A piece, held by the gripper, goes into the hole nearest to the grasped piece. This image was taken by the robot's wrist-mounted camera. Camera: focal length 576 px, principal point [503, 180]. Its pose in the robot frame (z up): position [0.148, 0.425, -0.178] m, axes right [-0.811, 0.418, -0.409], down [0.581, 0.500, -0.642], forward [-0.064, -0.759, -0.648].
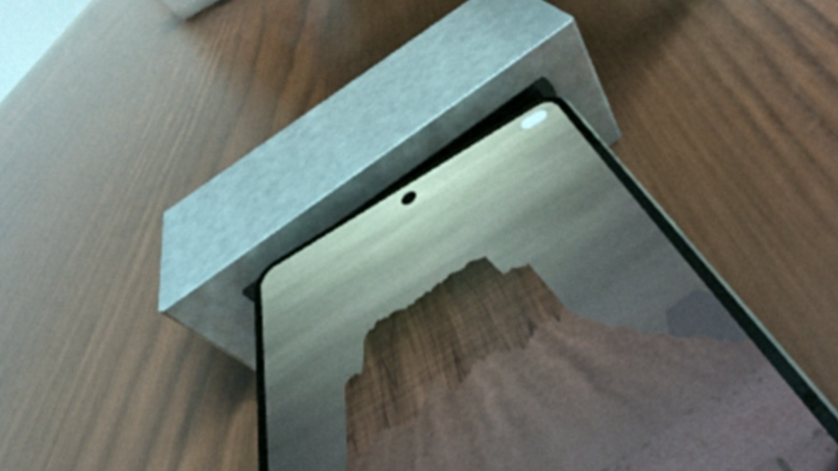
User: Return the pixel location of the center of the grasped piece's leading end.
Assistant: [412, 191]

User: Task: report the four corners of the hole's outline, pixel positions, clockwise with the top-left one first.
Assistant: [252, 284], [534, 83], [548, 111], [279, 304]

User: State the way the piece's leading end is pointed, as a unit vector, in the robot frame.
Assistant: [-0.12, -0.99, 0.04]

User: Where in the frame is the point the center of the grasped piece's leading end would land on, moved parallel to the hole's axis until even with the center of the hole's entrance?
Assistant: [403, 176]

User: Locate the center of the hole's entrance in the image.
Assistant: [407, 193]

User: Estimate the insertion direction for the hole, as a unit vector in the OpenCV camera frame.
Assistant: [-0.42, -0.50, 0.76]

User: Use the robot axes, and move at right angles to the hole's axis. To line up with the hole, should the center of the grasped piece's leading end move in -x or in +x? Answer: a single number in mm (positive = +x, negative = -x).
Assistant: 2.0

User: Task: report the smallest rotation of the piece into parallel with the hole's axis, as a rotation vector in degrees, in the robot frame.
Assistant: [2, 0, 7]

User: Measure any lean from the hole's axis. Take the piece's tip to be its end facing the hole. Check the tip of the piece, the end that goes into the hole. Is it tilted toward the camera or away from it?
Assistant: Toward the camera

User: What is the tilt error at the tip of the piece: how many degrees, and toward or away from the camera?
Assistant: 3° toward the camera

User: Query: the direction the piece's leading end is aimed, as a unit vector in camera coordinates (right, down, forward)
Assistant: [-0.33, -0.59, 0.74]

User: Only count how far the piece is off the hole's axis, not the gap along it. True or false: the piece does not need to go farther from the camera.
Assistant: False

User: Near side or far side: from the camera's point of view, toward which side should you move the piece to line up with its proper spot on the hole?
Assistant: Far side

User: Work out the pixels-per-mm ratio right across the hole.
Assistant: 4.3

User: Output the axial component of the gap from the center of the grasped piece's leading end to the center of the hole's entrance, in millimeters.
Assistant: 6.7 mm

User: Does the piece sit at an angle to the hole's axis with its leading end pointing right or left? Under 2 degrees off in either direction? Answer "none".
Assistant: right

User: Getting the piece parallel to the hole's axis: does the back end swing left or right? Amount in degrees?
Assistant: right, 6 degrees

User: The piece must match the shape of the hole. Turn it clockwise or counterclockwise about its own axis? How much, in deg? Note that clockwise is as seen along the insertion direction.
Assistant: 0 degrees

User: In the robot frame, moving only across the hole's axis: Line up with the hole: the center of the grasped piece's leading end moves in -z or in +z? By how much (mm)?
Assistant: -z, 4.6 mm

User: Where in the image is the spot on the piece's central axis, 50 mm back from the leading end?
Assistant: [482, 383]

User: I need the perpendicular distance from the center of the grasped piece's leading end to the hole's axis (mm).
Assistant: 5.0 mm
